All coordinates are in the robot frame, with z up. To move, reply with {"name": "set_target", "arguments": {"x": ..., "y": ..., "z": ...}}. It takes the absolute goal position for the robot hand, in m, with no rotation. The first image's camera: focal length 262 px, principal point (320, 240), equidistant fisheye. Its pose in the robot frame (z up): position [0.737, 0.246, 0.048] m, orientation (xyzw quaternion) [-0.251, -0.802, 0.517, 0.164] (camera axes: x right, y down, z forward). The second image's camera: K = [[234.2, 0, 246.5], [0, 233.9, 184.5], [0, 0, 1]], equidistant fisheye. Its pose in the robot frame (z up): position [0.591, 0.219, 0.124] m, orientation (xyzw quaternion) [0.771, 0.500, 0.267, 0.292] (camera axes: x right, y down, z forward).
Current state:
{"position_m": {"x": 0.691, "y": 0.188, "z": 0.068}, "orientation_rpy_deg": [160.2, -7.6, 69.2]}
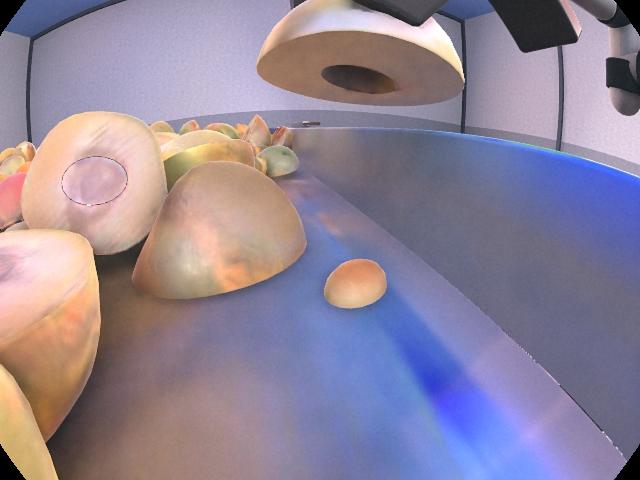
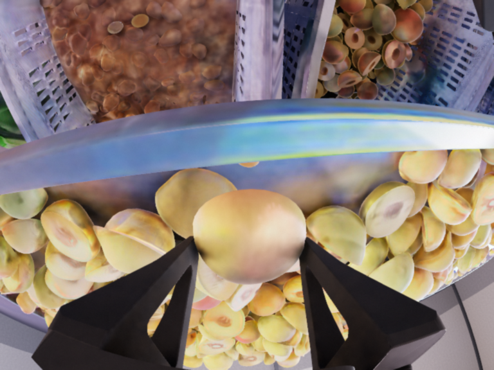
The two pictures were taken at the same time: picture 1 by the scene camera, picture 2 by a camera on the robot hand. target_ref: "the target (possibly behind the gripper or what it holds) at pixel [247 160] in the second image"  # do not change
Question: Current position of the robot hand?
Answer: {"x": 0.691, "y": 0.188, "z": 0.068}
